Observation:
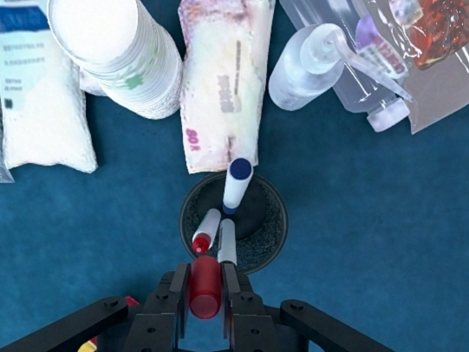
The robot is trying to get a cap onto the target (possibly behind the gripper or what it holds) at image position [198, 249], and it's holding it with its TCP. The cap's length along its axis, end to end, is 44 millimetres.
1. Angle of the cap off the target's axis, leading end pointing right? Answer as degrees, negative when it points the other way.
-3.5

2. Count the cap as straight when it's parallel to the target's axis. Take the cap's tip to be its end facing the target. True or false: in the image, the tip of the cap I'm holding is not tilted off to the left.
False

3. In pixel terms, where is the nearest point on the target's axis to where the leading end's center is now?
[194, 265]

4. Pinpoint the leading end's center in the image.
[205, 269]

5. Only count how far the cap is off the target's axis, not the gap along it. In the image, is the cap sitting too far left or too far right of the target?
Right

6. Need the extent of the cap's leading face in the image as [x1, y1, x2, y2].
[191, 255, 220, 283]

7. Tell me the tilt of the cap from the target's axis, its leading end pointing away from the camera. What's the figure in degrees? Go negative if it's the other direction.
+1.1

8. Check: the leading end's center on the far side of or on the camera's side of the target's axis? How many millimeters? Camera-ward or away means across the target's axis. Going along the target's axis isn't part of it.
far side, 0.9 mm

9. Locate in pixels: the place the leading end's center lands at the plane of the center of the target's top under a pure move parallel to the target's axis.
[209, 253]

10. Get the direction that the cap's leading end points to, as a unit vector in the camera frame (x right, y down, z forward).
[-0.02, -0.18, 0.98]

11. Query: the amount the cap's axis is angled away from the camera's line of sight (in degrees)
21.7°
